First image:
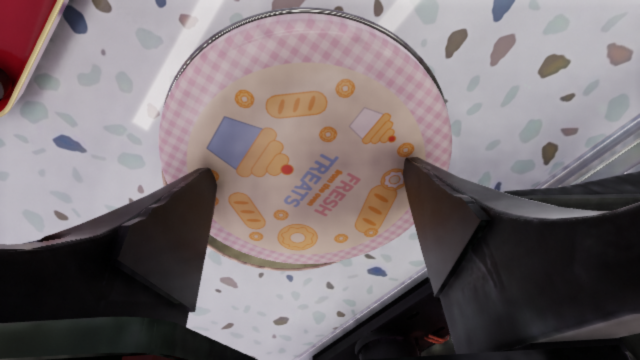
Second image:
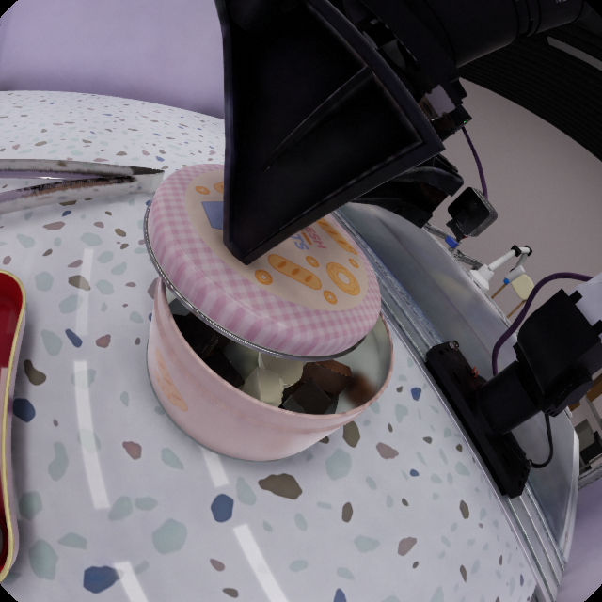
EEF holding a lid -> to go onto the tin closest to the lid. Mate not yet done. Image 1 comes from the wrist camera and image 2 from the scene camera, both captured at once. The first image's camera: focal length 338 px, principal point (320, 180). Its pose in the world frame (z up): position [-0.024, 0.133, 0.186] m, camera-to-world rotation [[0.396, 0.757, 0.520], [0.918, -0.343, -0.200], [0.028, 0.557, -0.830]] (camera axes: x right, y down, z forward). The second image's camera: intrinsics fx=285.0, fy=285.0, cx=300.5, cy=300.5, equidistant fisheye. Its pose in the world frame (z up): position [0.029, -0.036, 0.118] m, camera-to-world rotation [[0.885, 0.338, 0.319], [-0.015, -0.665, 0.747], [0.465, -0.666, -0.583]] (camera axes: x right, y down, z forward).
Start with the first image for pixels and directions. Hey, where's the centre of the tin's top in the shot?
(285, 190)
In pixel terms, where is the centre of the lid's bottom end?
(307, 159)
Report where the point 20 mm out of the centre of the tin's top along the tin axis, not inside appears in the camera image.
(282, 213)
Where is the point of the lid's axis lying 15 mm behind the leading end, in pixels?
(307, 177)
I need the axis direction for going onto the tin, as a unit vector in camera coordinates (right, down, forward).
[-0.03, -0.56, 0.83]
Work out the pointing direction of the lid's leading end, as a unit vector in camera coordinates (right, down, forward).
[-0.03, -0.62, 0.78]
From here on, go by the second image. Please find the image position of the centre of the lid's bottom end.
(271, 248)
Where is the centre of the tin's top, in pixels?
(293, 295)
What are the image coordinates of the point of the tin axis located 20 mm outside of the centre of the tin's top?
(312, 266)
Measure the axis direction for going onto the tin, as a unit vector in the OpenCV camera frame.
[-0.46, 0.67, 0.58]
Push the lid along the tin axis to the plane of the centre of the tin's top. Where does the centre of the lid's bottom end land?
(265, 259)
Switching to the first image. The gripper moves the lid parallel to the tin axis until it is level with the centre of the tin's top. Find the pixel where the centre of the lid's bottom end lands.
(307, 151)
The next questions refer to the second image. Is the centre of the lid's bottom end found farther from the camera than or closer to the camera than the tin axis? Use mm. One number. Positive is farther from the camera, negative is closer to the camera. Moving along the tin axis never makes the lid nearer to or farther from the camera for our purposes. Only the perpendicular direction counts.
16.4
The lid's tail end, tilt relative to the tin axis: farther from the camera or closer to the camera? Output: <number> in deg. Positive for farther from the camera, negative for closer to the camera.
-1
